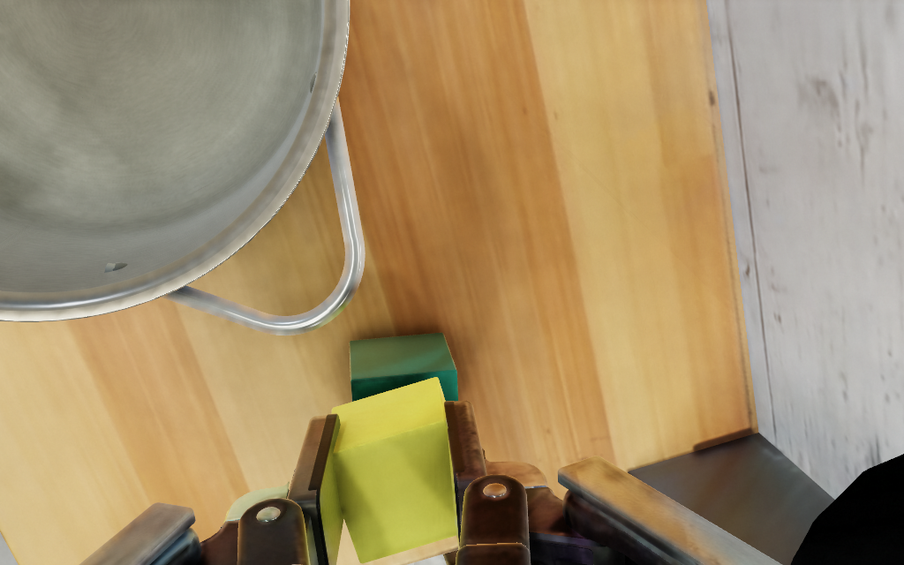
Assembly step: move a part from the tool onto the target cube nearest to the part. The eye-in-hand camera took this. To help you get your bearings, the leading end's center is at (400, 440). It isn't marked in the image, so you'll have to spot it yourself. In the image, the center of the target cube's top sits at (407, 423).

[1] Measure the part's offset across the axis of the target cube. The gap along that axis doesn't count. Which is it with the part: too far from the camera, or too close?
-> Too close to the camera, 0.9 mm.
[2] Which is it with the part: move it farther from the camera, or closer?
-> Move it farther from the camera, 0.9 mm.
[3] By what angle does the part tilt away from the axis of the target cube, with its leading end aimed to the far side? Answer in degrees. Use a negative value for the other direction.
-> +6
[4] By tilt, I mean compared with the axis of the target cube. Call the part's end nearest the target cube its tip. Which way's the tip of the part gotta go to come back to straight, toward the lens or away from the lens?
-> Toward
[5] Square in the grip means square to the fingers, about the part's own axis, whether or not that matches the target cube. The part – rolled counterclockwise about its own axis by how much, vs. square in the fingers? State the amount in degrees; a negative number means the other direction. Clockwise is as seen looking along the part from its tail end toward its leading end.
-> +11
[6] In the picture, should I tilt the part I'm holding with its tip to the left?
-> Yes
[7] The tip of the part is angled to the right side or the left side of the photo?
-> It is angled to the right side.
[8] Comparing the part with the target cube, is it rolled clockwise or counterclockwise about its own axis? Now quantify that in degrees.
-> 13° counterclockwise
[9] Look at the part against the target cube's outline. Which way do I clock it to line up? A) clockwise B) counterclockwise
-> A
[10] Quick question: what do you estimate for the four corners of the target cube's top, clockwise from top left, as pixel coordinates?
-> (349, 380), (457, 369), (461, 463), (358, 474)
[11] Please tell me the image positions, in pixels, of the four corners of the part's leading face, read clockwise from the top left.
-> (331, 407), (437, 375), (467, 471), (364, 502)
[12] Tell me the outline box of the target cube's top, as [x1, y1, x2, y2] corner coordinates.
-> [349, 369, 461, 474]
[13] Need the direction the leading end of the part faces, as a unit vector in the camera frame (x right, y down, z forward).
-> [-0.08, -0.22, 0.97]
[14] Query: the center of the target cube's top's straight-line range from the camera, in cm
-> 21.5 cm
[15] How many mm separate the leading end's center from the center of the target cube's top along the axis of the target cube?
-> 10.0 mm
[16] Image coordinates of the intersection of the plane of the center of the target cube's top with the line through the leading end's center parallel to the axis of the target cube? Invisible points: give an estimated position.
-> (397, 422)
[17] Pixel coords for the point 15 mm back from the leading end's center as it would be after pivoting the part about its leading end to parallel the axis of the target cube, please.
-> (405, 470)
